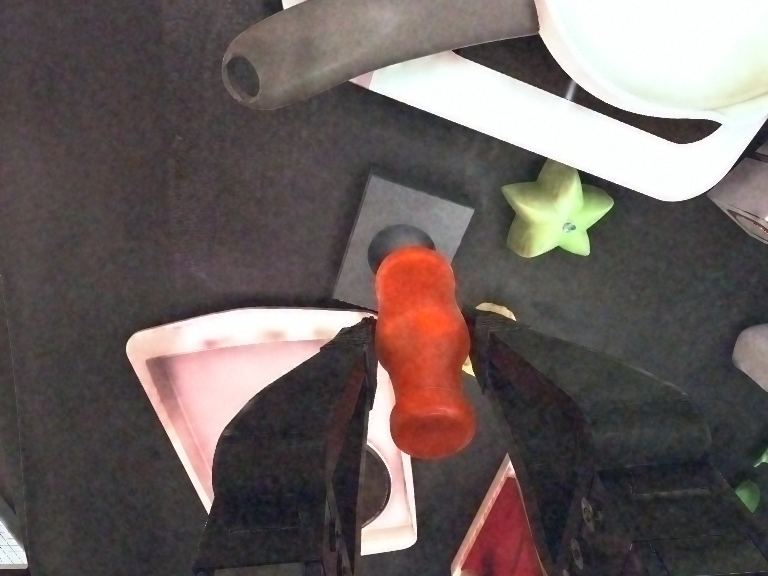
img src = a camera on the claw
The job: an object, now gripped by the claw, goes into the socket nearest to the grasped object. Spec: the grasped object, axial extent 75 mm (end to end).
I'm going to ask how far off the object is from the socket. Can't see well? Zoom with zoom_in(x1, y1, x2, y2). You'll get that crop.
zoom_in(230, 150, 600, 520)
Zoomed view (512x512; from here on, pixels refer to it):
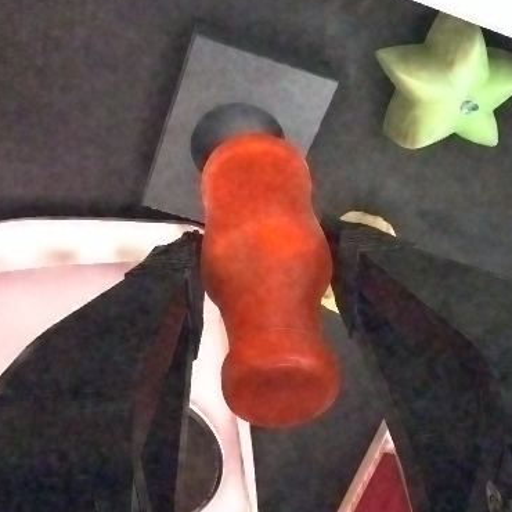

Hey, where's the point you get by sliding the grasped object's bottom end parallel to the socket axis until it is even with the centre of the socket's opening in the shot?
[250, 135]

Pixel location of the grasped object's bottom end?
[255, 177]

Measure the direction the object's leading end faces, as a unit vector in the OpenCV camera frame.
[-0.01, -0.53, 0.85]

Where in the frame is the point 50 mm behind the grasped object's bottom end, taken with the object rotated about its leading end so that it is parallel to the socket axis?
[268, 286]

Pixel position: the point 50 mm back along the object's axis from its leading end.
[271, 298]

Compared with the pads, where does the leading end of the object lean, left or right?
right

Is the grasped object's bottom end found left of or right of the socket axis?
right

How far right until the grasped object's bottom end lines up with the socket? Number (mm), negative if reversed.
-4.4

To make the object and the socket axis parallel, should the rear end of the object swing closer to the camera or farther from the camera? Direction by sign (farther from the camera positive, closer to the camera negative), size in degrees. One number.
-4

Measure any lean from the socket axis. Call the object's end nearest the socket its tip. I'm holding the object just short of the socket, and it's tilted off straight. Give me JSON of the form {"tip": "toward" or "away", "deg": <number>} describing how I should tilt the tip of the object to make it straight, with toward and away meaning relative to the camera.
{"tip": "away", "deg": 4}

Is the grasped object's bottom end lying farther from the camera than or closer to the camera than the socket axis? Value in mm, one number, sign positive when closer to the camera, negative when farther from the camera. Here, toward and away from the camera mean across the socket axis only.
+3.6

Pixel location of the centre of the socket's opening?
[237, 146]

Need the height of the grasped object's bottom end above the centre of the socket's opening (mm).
29.8 mm
